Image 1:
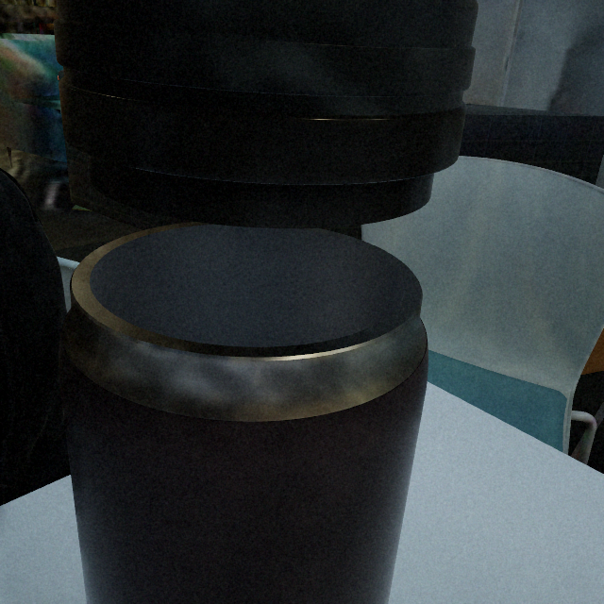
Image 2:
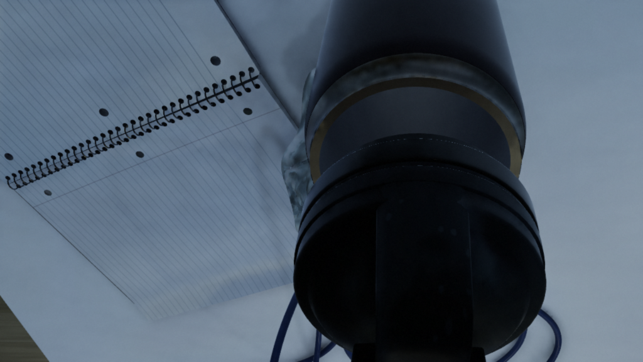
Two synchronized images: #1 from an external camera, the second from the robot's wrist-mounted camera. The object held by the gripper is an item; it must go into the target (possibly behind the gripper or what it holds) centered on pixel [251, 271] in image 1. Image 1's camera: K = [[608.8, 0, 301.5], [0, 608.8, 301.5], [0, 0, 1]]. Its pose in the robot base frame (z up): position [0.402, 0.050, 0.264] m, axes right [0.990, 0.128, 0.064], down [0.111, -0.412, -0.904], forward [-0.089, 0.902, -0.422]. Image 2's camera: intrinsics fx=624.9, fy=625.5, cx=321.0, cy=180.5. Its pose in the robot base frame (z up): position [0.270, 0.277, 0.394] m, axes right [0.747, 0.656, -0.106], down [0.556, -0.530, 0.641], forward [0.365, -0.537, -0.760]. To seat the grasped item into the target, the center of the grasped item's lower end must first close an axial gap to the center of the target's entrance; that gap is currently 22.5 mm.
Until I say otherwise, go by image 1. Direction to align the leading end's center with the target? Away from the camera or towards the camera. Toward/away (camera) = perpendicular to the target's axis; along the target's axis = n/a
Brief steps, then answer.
Image 1: leading end at (264, 176), target at (251, 271)
Image 2: leading end at (415, 215), target at (412, 168)
Let g be the gap along the axis, d the offset away from image 1's camera, and s the offset to the right in image 1
s ≈ 2.2 mm
In image 1 it looks 20.1 mm out along the axis: 0.92 g + 0.38 d = 20.1
In image 2 it looks 16.3 mm out along the axis: 0.62 g - 0.63 d + 0.46 s = 16.3
Solving: g = 22.7 mm, d = -2.0 mm
Answer: away
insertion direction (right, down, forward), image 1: [-0.06, 0.90, 0.42]
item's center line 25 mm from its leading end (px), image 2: (415, 269)
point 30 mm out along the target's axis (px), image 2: (413, 224)
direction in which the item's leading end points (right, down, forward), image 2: [0.11, -0.64, 0.76]
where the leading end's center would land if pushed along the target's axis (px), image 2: (414, 174)
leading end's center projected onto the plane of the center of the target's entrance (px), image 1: (260, 275)
